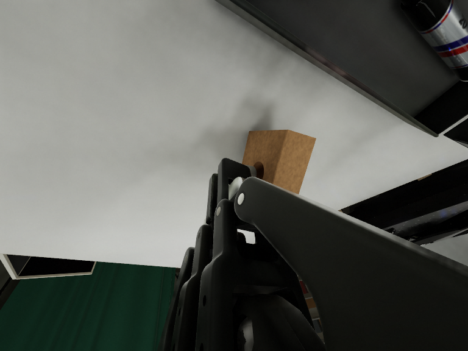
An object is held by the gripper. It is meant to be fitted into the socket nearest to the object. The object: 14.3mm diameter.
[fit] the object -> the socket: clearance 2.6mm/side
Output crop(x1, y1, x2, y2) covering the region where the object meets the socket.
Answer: crop(200, 140, 300, 240)
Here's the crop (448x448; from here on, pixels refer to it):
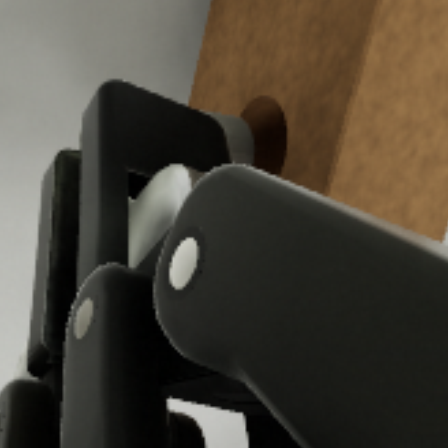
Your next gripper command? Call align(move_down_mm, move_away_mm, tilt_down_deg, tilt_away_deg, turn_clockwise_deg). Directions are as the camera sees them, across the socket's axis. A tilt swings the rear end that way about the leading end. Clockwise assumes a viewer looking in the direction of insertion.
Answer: align(-1.8, -3.4, 0, 13, 0)
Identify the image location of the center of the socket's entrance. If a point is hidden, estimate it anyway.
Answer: (256, 148)
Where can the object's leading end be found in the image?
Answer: (228, 153)
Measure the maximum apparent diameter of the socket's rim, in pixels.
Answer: 106 px
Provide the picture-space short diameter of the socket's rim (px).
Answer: 56 px
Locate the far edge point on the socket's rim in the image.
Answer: (230, 144)
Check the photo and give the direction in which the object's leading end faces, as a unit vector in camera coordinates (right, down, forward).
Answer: [0.82, 0.09, 0.57]
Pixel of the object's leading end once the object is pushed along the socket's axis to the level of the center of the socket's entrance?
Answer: (245, 156)
